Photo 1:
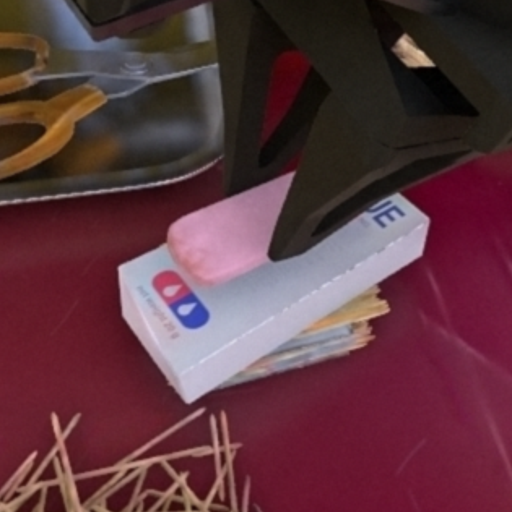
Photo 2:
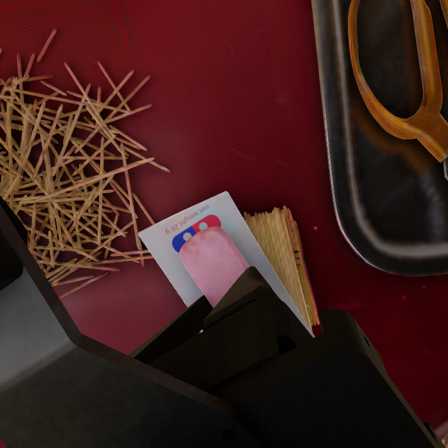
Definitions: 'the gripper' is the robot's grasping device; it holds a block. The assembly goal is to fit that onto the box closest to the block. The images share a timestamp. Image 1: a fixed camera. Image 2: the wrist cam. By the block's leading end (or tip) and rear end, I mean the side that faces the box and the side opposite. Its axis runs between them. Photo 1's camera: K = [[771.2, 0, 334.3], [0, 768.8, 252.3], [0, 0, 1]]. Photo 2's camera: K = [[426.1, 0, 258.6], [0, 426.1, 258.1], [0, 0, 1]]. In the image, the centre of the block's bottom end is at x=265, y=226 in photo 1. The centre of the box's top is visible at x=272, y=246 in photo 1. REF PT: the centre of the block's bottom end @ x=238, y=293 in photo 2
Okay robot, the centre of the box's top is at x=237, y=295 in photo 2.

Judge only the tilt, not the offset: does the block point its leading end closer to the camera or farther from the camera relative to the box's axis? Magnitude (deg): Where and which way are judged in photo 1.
7° farther
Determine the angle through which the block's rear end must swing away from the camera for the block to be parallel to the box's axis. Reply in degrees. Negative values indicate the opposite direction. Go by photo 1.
7
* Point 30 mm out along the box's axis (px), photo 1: x=269, y=183
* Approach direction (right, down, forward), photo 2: [0.00, -0.02, 1.00]
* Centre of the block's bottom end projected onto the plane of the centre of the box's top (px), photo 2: x=239, y=291
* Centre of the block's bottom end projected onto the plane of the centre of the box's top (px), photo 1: x=266, y=245
